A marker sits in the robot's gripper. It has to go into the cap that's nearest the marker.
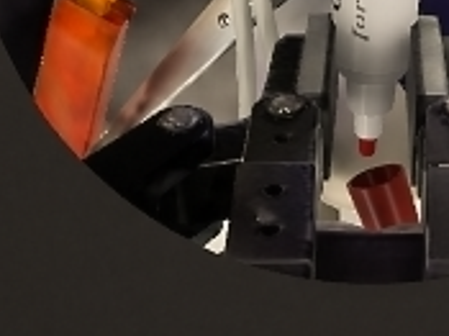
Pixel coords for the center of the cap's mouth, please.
[375, 176]

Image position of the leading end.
[366, 154]

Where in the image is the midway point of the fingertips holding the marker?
[373, 50]

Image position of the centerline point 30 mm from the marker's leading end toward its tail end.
[373, 43]

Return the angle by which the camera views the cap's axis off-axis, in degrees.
72°

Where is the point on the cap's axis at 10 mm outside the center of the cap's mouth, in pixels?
[362, 139]

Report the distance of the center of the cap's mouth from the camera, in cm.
20.9 cm

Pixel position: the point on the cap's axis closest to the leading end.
[367, 152]

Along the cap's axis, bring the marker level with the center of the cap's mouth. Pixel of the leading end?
[375, 178]

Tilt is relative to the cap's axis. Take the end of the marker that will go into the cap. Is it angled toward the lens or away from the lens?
Away from the lens

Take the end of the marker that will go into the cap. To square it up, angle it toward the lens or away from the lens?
Toward the lens

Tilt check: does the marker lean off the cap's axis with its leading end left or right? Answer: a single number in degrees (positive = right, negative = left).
-18

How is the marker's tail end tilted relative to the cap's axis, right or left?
Right

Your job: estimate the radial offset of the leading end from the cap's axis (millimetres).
1.9 mm
